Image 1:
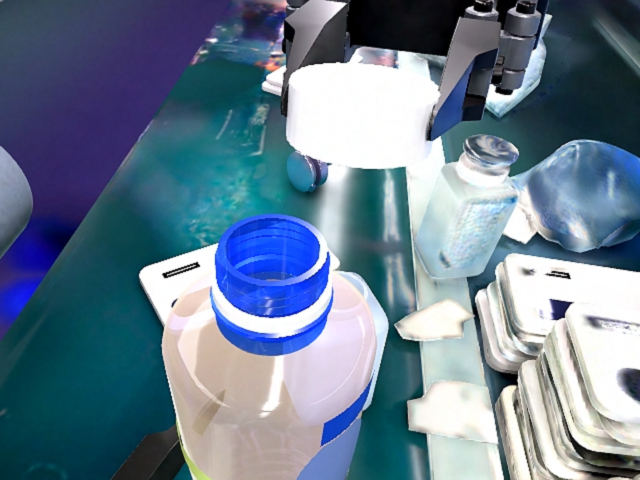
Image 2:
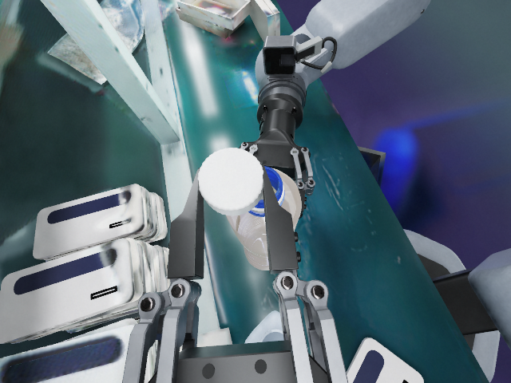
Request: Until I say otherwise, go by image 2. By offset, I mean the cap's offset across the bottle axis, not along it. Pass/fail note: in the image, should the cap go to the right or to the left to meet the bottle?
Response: To the right
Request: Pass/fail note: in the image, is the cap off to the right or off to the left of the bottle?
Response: Off to the left
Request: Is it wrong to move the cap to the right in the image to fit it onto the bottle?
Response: No
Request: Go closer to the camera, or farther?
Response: Farther.
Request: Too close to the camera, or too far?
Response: Too close.
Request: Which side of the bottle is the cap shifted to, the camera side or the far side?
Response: The camera side, 13 mm.
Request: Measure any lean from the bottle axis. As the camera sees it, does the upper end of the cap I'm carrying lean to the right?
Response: Yes
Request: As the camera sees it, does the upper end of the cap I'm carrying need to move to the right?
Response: No
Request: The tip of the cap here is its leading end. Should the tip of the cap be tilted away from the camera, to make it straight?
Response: No
